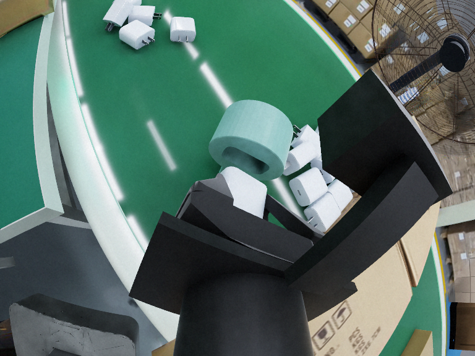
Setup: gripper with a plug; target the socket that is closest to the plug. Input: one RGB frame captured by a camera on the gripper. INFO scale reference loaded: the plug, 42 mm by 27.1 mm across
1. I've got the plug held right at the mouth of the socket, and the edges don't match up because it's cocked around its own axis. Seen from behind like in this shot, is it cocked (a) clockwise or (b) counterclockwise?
a
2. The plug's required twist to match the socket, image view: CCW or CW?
CCW
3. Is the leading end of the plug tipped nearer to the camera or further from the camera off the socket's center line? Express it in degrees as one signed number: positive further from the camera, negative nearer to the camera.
16
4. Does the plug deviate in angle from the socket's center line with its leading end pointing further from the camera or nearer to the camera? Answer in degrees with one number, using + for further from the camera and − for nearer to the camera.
16
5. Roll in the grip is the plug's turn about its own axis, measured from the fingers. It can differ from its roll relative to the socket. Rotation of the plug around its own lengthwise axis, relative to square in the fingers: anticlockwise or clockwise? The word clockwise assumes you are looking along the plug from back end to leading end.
Clockwise
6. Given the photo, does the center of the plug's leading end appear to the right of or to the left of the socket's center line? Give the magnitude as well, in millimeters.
Right, 4.2 mm
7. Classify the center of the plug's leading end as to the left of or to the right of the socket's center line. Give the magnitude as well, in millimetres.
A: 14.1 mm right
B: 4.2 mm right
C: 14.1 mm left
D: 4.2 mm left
B
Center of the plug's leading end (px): [242, 183]
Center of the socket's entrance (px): [245, 161]
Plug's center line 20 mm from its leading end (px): [237, 202]
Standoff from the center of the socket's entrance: 21.5 mm
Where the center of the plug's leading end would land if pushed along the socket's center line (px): [249, 162]
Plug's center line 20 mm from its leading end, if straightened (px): [234, 204]
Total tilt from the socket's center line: 17°
